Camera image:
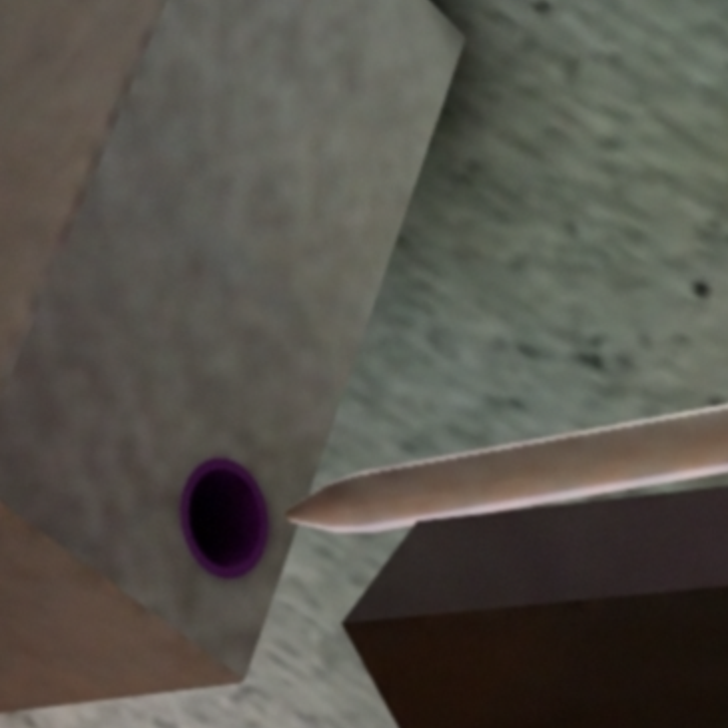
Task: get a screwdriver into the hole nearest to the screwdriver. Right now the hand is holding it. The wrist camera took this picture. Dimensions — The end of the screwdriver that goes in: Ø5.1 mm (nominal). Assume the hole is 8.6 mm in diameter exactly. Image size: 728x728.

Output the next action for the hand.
Move the screwdriver 0.5 cm away from the camera. Then guide it straight in.
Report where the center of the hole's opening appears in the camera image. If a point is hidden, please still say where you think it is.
(225, 518)
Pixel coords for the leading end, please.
(289, 515)
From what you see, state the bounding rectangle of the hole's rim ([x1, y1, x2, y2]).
[188, 468, 260, 567]
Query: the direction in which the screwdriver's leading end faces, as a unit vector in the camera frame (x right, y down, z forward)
[-0.88, 0.15, 0.45]
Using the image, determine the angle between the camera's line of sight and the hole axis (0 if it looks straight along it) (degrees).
46
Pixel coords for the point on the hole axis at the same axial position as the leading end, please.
(329, 501)
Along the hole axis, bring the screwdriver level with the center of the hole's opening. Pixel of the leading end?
(184, 531)
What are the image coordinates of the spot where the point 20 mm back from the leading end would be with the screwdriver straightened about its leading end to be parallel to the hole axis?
(477, 485)
